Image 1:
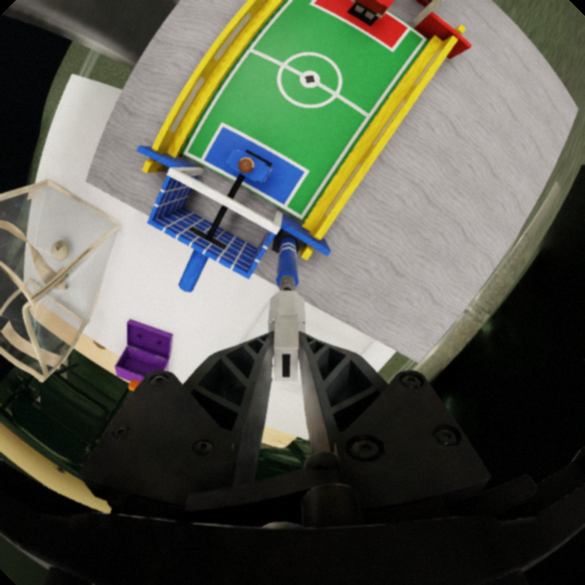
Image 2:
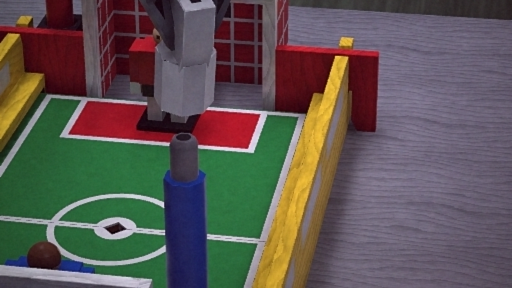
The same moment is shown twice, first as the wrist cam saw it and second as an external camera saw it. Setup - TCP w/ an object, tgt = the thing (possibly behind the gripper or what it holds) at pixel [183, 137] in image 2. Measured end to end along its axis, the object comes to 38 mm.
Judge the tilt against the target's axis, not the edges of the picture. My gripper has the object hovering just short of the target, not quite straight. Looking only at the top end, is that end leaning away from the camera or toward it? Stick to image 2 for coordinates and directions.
Toward the camera.
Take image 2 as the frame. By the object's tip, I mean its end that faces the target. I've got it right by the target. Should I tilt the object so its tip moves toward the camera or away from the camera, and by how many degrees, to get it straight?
Tip toward the camera, 10°
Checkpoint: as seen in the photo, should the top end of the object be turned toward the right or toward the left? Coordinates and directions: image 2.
left
